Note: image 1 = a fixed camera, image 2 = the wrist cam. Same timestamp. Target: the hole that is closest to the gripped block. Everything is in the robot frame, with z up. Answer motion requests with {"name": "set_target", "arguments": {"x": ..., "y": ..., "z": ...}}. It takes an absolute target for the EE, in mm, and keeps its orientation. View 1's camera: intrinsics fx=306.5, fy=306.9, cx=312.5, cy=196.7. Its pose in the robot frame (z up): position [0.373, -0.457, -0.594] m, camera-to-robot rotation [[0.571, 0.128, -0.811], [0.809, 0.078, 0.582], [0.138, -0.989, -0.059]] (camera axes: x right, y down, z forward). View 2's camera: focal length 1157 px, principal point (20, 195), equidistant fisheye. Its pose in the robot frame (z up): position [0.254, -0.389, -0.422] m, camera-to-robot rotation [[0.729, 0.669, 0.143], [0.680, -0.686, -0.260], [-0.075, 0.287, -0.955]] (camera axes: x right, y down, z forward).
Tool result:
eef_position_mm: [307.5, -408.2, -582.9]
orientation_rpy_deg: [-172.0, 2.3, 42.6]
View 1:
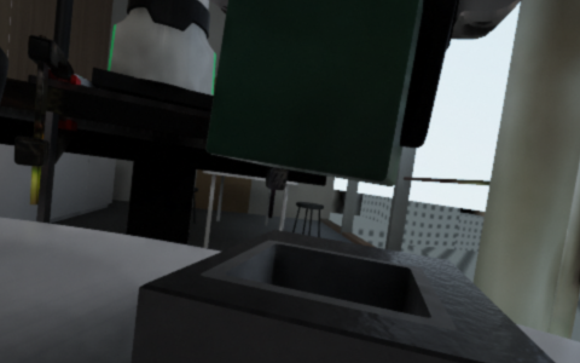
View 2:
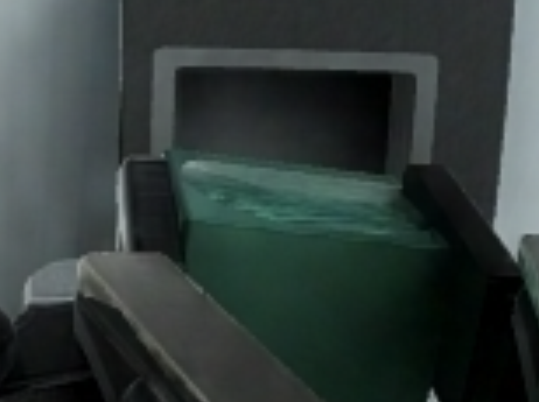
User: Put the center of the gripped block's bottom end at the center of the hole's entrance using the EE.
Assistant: {"name": "set_target", "arguments": {"x": 308.1, "y": -397.8, "z": -606.9}}
